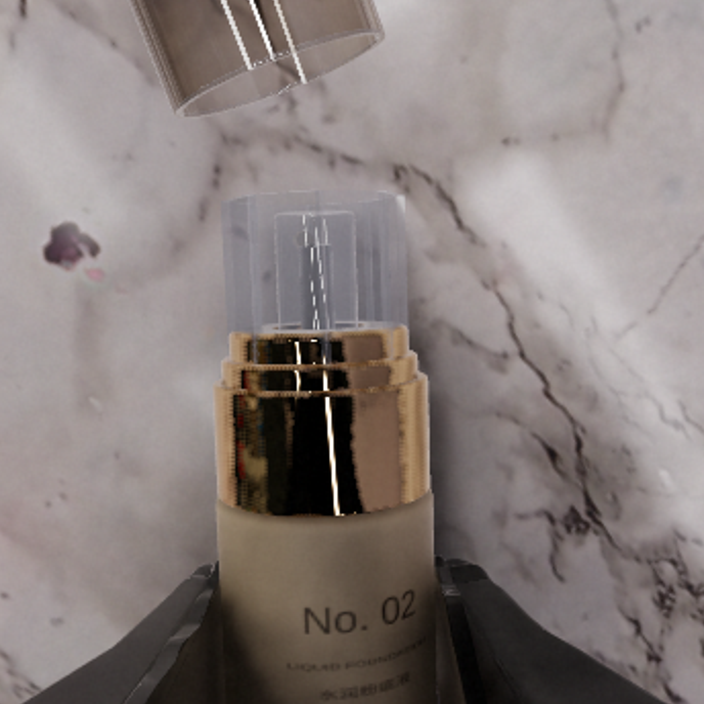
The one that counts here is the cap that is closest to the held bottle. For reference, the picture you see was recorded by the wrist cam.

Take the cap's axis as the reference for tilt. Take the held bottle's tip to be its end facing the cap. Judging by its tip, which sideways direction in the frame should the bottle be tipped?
Left
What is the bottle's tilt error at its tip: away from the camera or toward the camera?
The tip is off by 5° away from the camera.
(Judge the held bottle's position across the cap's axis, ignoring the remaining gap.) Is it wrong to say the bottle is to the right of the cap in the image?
Yes
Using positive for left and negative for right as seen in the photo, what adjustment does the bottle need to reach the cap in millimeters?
-1.6 mm
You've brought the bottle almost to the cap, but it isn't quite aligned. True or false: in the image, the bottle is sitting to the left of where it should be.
True
